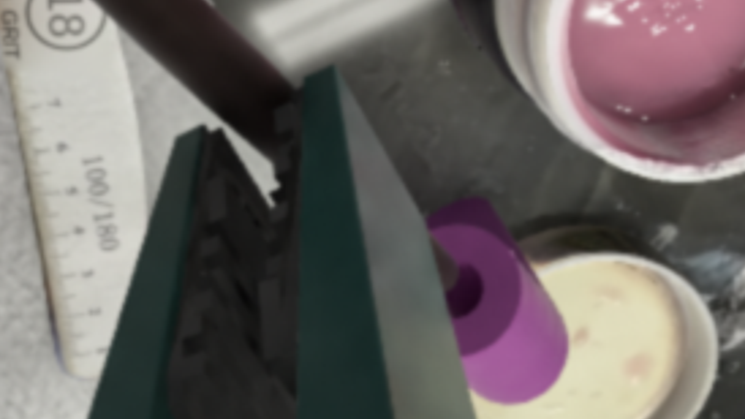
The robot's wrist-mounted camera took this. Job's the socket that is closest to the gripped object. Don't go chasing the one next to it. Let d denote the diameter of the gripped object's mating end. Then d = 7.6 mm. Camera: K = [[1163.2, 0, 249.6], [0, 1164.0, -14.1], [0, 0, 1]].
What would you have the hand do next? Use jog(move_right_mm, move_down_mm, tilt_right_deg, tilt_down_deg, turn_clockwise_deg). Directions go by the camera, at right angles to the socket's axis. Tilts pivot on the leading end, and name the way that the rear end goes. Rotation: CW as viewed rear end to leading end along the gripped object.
jog(-1.3, -1.4, 0, 0, 0)
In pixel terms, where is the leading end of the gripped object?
(443, 276)
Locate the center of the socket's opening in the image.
(454, 289)
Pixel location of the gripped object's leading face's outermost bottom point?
(444, 295)
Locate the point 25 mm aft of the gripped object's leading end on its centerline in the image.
(391, 227)
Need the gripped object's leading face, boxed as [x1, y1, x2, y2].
[424, 257, 461, 295]
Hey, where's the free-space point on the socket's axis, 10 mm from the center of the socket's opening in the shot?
(436, 271)
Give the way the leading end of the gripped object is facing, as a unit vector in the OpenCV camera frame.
[0.43, 0.48, 0.77]
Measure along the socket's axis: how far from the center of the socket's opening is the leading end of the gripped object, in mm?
11.1 mm
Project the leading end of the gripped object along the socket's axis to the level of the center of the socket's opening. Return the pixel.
(462, 295)
